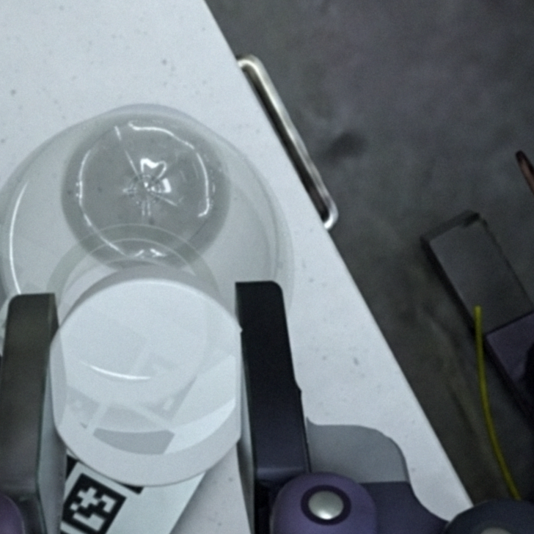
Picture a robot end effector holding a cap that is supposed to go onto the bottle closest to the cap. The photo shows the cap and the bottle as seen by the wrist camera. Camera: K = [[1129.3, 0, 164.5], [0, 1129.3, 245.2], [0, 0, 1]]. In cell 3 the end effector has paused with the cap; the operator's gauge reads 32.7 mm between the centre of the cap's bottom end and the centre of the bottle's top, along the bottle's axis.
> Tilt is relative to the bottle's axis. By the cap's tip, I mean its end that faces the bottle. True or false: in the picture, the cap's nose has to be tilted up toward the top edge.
True
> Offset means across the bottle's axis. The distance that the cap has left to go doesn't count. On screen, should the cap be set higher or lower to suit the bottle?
higher
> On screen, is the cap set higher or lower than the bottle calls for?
lower
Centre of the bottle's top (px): (132, 315)
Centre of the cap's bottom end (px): (151, 360)
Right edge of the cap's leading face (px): (247, 360)
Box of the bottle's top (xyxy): [42, 225, 222, 402]
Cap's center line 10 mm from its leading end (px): (150, 373)
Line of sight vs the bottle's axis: 11°
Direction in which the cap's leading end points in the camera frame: [0.00, -0.08, 1.00]
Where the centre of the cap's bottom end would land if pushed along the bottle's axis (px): (151, 318)
